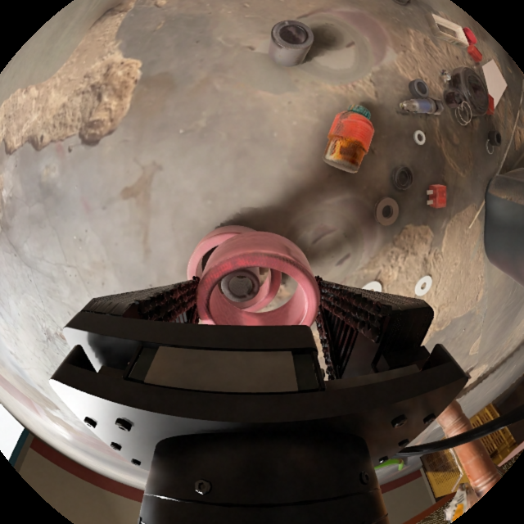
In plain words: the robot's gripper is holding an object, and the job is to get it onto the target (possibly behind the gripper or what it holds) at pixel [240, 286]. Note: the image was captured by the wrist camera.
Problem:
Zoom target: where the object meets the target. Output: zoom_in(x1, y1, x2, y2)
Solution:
zoom_in(170, 190, 350, 370)
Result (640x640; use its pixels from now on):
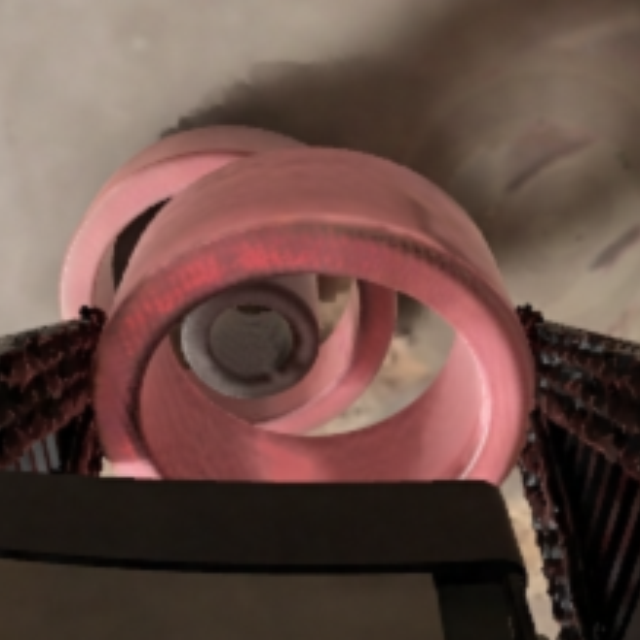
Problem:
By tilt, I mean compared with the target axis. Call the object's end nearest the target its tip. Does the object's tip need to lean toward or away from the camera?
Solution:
It needs to lean away from the camera.
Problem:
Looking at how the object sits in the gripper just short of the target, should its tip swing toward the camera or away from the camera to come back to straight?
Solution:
Its tip should swing 5° away from the camera.
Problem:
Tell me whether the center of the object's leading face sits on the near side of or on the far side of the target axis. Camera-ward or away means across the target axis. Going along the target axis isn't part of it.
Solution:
Near side
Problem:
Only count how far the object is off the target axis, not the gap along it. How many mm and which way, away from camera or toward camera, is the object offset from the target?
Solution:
9.8 mm toward the camera.
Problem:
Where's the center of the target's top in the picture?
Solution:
(250, 342)
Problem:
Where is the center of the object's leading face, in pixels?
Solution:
(312, 324)
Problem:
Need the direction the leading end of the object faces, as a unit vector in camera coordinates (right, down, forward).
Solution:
[-0.02, -0.48, 0.88]
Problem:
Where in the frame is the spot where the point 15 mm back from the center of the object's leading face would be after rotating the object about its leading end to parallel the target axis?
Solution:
(314, 367)
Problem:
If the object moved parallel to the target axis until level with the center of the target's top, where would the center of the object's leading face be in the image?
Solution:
(310, 300)
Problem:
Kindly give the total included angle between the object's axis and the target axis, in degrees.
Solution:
5 degrees
